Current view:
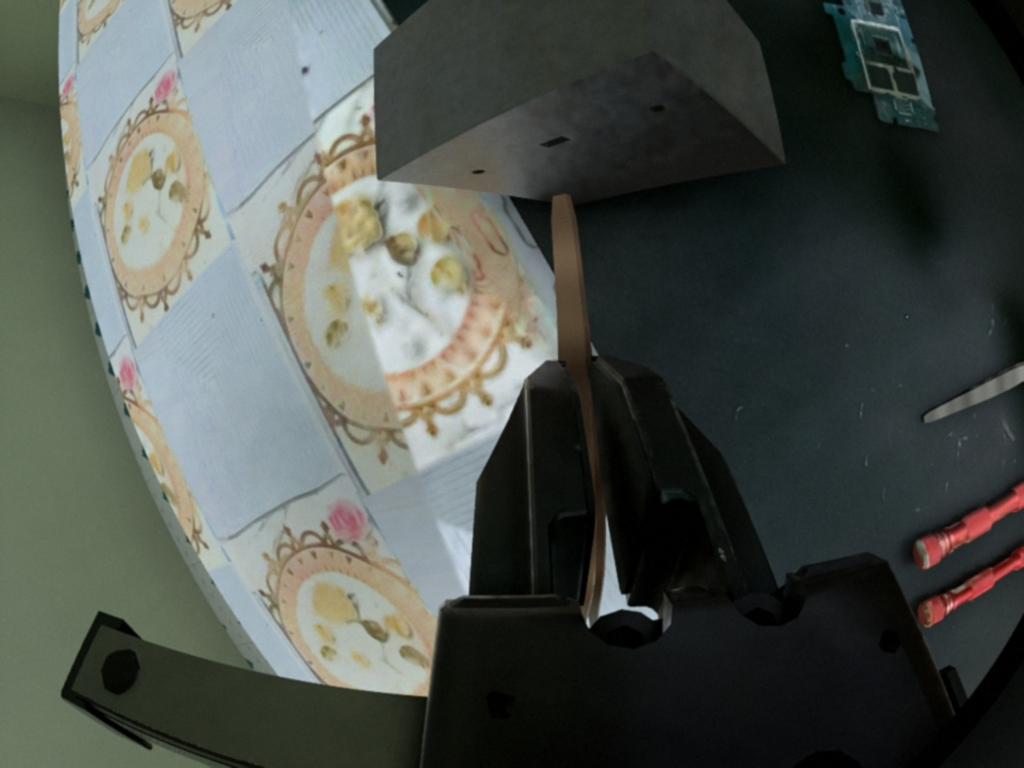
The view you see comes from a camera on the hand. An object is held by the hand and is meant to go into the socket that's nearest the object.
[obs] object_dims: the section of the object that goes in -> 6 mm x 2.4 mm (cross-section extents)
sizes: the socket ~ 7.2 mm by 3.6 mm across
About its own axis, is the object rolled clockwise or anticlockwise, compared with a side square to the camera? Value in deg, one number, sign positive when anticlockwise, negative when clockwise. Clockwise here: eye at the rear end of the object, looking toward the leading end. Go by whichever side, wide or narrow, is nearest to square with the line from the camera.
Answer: 28
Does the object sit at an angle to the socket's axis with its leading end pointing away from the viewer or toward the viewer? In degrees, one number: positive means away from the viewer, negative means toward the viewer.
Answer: -1
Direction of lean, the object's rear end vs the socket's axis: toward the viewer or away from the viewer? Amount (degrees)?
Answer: 1 deg away
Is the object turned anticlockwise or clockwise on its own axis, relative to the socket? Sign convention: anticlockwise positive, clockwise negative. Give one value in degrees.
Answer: -10
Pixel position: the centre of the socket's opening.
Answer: (555, 142)
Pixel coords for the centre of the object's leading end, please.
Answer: (561, 195)
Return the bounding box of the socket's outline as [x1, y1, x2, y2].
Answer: [538, 136, 571, 147]
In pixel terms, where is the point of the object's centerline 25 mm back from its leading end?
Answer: (571, 303)
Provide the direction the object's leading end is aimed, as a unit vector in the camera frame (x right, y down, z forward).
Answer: [-0.09, -0.98, -0.17]
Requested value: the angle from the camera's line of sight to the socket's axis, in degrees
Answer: 70
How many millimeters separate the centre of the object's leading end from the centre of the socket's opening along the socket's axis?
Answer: 13 mm
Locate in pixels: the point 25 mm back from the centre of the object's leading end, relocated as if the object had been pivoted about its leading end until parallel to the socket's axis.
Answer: (571, 303)
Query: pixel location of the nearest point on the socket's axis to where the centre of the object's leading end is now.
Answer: (560, 195)
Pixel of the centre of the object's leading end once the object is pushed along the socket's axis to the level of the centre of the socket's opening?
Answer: (555, 143)
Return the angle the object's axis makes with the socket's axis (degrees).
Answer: 1
